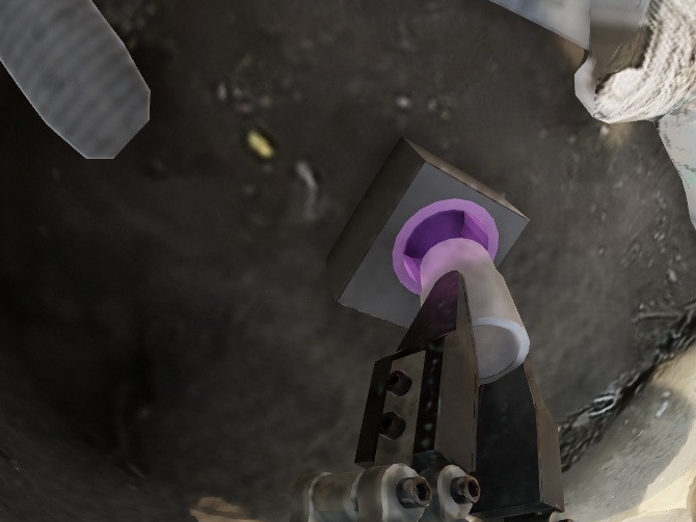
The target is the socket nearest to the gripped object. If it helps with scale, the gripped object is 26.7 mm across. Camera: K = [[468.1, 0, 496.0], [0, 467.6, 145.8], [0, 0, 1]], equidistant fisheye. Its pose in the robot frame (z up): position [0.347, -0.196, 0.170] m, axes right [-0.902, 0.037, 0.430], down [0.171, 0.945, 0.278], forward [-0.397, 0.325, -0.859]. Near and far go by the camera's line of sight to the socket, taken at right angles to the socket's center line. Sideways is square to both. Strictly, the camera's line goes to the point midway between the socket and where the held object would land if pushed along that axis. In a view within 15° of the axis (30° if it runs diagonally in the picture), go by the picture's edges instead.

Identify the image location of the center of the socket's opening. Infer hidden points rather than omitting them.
(447, 251)
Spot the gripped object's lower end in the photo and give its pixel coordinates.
(455, 268)
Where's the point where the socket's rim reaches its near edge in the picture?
(424, 219)
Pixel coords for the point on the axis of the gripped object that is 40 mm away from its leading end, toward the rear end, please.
(480, 353)
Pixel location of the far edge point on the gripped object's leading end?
(472, 290)
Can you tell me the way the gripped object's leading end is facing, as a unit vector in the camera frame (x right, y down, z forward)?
[-0.24, -0.36, 0.90]
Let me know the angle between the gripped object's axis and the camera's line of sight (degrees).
37°
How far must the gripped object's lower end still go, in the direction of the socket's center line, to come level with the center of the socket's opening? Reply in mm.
7 mm
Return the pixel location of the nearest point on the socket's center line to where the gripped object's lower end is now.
(454, 260)
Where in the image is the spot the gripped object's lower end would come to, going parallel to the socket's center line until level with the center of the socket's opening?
(448, 258)
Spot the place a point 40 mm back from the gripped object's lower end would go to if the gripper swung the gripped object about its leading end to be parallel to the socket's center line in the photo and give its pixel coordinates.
(510, 340)
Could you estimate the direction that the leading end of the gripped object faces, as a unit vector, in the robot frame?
[-0.21, -0.06, -0.98]
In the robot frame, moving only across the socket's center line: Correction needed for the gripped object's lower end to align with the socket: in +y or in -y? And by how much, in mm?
-y, 3 mm
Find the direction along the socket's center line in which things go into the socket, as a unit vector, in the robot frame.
[0.00, 0.00, -1.00]
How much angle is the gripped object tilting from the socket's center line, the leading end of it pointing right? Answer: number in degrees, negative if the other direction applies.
12
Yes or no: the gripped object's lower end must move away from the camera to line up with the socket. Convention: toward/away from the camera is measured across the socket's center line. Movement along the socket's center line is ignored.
no
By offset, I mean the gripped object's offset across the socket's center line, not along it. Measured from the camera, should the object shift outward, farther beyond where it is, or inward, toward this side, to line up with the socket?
Inward
